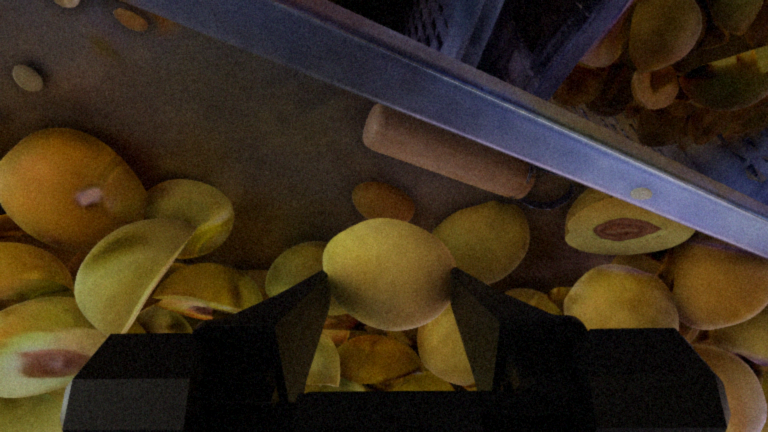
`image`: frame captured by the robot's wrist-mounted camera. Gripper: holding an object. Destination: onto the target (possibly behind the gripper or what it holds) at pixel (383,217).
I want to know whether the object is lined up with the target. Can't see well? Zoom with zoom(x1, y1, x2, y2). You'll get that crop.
zoom(280, 140, 500, 360)
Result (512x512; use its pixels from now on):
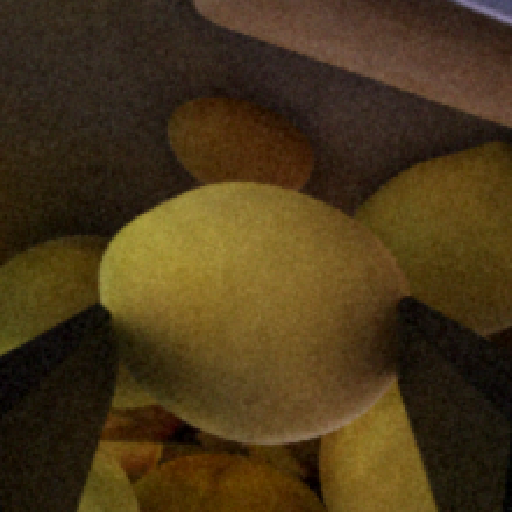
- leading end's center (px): [256, 303]
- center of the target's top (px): [241, 179]
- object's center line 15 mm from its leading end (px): [258, 352]
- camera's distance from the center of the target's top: 25.1 cm
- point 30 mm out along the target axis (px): [244, 272]
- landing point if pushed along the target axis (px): [251, 163]
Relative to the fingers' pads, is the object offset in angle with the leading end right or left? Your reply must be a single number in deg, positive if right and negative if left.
-2
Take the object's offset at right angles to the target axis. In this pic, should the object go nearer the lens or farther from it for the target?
Farther
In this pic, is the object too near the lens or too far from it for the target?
Too near
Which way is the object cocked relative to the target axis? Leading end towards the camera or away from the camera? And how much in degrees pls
11° away
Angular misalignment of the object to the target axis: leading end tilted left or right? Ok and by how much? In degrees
0°
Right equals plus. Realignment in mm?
-3 mm
